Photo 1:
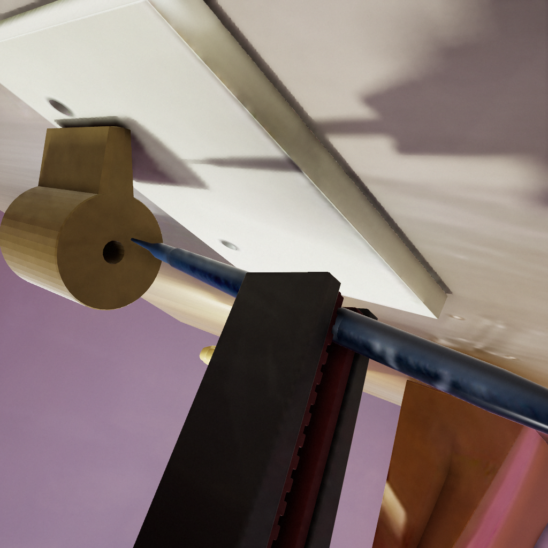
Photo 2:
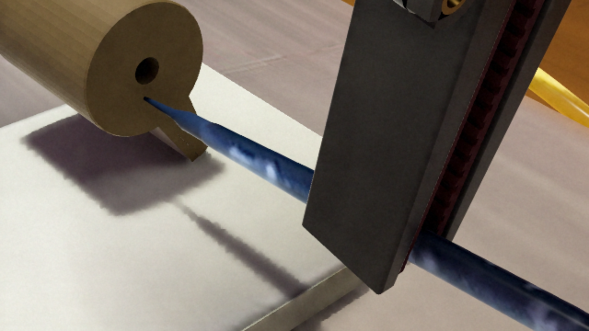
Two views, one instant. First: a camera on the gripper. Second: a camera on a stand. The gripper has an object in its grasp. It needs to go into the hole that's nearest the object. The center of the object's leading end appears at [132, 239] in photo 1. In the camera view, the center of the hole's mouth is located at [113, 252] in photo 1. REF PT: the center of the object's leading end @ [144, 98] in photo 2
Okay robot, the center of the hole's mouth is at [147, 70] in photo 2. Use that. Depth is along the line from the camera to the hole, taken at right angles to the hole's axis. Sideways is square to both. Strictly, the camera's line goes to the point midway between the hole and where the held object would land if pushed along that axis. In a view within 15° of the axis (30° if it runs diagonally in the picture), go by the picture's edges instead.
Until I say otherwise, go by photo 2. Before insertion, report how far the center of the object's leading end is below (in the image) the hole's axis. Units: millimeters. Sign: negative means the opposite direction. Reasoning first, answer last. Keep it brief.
Leading end at [144, 98], hole at [147, 70]
Gap along the axis ≈ 1.9 mm
Pushed straight in, it lands at [140, 95]
Its miss has a component of 24.2 px down in the image
Scale that way ≈ 3.91 px/mm
Offset = 24.2 / 3.91 = 6.2 mm
Answer: 6.2

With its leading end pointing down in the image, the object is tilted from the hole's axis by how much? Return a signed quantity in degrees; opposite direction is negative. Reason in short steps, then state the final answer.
Leading end at [144, 98]
50 mm back along its center line: [280, 170]
If it were straight, that would be at [279, 188]
The difference has a component of 15.2 px up in the image
At about 4.43 px/mm, that's 15.2 / 4.43 = 3.4 mm
Its back end leans asin(3.4 / 50) = 4° that way, so its leading end points down in the image
Answer: 4

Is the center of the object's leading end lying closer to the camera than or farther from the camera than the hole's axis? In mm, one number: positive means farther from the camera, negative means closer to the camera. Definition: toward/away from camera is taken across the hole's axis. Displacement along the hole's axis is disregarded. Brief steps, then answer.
Photo 2: leading end at [144, 98], hole at [147, 70]
Photo 1: leading end at [132, 239], hole at [113, 252]
Let g be the gap along the axis, d the offset away from photo 2's camera, and s the offset downward in photo 2
s ≈ 6.2 mm
In photo 2 it looks 3.2 mm out along the axis: 0.72 g + 0.7 d - 0.01 s = 3.2
In photo 1 it looks 4.4 mm out along the axis: 0.51 g - 0.43 d + 0.75 s = 4.4
Solving: g = 1.8 mm, d = 2.8 mm
Answer: 2.8

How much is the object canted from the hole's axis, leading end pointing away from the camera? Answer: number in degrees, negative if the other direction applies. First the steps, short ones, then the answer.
If it were straight, the object would be seen about 46° from end-on
It's seen about 43° from end-on
Its back end leans 46 - 43 = 3° closer to the camera, so its leading end points farther from the camera
Answer: 3
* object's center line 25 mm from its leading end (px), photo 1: [173, 256]
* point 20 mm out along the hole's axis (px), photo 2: [197, 103]
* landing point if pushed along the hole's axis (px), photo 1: [129, 238]

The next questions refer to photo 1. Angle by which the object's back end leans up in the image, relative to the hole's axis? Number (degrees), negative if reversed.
-5

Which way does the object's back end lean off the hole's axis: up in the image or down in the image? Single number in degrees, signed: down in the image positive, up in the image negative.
5
